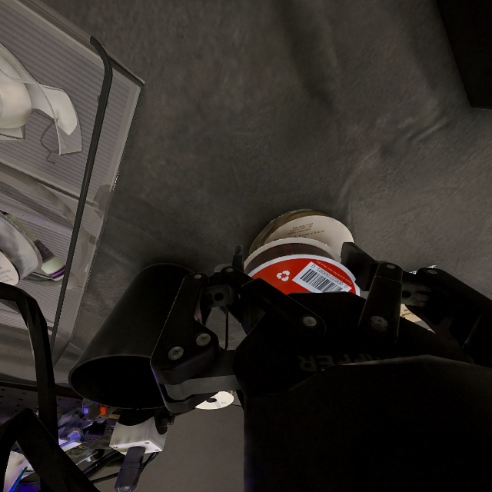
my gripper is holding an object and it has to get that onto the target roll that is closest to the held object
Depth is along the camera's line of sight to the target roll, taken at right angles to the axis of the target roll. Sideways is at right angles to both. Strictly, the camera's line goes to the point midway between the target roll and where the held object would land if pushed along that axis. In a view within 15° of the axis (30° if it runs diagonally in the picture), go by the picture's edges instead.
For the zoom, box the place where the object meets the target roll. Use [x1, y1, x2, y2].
[200, 180, 380, 360]
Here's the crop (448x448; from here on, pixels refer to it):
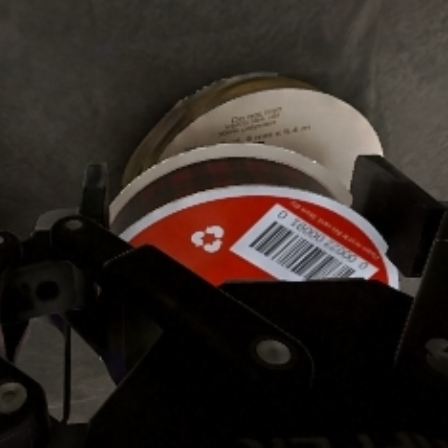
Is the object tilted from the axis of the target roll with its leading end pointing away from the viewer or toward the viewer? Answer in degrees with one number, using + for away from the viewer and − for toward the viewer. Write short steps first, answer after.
If it were straight, the object would be seen about 47° from end-on
It's seen about 42° from end-on
Its tail end leans 47 - 42 = 5° toward the viewer, so its leading end points away from the viewer
So: +5
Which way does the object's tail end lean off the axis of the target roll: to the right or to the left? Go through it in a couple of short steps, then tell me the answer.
Leading end at (224, 263)
10 mm back along its center line: (229, 282)
If it were straight, that would be at (232, 283)
The difference has a component of 1.8 px to the left
At about 2.86 px/mm, that's 1.8 / 2.86 = 0.6 mm
Its tail end leans asin(0.6 / 10) = 3° that way, so its leading end points to the right
So: left
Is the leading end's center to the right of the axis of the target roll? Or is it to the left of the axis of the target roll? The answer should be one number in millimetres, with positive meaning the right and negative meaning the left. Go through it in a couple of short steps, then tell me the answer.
Leading end at (224, 263), target roll at (226, 211)
Gap along the axis ≈ 24.0 mm
Pushed straight on, it lands at (208, 223)
Its miss has a component of 21.5 px to the left
Scale that way ≈ 2.46 px/mm
Offset = 21.5 / 2.46 = 8.7 mm
So: -8.7
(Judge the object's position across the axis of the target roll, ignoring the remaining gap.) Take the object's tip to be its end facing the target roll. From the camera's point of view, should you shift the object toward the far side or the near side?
The near side
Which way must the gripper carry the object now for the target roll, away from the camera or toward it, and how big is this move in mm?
Toward the camera, 2.5 mm.
